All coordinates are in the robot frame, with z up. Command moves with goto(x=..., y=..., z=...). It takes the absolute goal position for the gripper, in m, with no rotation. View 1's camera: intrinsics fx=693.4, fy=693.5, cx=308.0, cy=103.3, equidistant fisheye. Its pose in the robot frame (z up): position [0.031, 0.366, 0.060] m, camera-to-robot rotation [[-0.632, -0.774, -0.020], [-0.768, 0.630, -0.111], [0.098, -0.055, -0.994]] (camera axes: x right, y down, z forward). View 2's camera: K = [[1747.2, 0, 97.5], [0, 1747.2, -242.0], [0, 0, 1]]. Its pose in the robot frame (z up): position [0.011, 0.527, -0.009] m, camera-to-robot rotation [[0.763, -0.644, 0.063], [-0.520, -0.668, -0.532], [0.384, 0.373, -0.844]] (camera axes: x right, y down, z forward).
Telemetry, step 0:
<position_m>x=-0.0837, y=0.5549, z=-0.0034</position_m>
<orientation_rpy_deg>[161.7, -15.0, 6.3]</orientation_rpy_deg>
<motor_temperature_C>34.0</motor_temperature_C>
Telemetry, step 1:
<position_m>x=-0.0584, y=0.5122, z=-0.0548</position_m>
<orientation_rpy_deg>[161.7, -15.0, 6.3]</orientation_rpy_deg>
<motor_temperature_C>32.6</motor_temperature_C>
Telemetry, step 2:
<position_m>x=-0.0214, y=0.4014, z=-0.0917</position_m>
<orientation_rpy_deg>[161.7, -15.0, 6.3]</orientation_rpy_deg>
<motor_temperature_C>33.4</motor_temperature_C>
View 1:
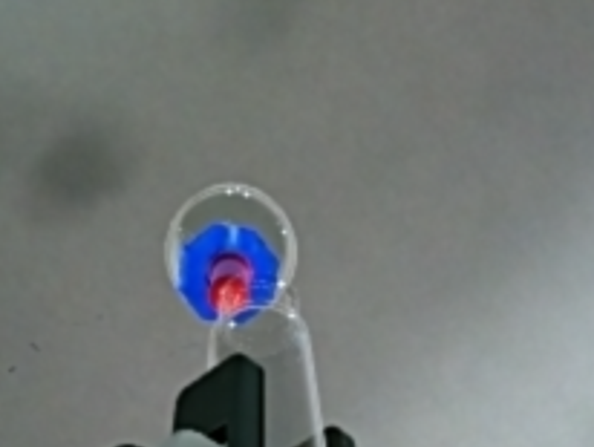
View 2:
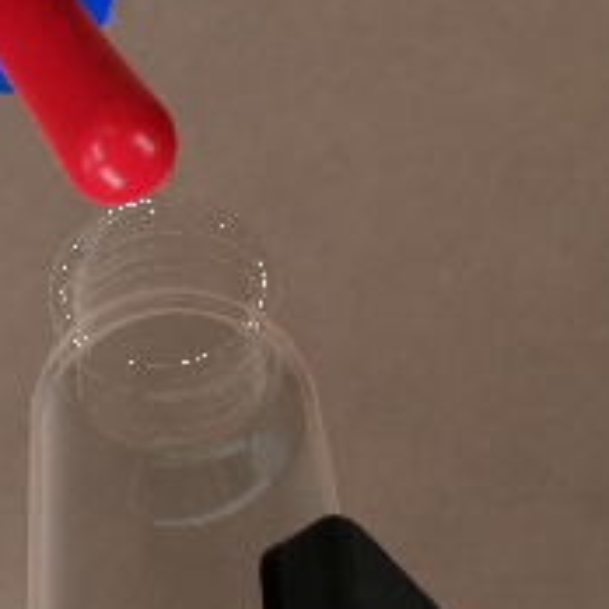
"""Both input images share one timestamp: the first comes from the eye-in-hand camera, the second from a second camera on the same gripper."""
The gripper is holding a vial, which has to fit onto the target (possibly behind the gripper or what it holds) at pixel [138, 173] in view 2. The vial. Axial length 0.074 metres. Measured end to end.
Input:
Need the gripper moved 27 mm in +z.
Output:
goto(x=-0.0214, y=0.4014, z=-0.0647)
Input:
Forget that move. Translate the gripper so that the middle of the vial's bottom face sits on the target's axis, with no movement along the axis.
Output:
goto(x=-0.0161, y=0.4084, z=-0.0917)
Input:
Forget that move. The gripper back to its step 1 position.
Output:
goto(x=-0.0584, y=0.5122, z=-0.0548)
